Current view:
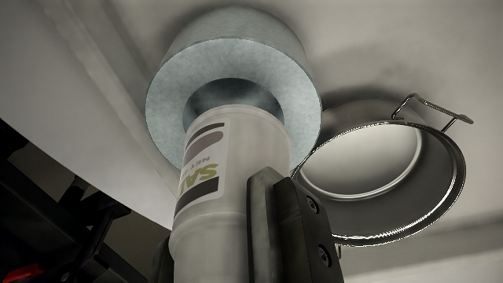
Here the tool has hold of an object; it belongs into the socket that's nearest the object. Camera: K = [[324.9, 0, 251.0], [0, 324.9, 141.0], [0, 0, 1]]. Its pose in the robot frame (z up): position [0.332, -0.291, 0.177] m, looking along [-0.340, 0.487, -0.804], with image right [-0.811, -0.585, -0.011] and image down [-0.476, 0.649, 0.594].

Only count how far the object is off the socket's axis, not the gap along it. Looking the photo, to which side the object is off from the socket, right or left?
Right
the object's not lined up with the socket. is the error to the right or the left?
to the right
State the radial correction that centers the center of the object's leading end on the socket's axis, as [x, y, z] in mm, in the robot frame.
[3.9, -0.8, 0.0]
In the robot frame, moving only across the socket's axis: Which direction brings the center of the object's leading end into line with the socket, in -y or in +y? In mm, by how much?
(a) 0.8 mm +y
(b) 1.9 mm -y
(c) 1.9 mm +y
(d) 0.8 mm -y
d
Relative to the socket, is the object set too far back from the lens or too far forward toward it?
Too far back from the lens, 2.7 mm.
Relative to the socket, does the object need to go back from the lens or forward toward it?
Forward toward the lens, 2.7 mm.
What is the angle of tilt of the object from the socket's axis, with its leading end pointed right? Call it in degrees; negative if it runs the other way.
0
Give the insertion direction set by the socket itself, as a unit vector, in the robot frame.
[0.00, 0.00, -1.00]
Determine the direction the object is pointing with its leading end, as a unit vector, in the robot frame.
[0.02, -0.03, -1.00]
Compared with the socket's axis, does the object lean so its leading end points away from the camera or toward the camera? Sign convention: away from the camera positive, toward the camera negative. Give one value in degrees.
-2
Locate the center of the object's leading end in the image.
(238, 148)
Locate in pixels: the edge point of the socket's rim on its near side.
(237, 78)
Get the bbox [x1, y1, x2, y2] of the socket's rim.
[182, 77, 283, 163]
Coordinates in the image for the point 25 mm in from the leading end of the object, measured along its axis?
(234, 192)
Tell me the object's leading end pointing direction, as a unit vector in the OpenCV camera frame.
[0.02, -0.62, 0.78]
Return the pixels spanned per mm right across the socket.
2.2
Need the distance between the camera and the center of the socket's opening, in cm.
15.0 cm
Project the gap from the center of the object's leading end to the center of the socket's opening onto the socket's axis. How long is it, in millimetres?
14.5 mm
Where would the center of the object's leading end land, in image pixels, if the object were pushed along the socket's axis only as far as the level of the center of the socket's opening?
(239, 129)
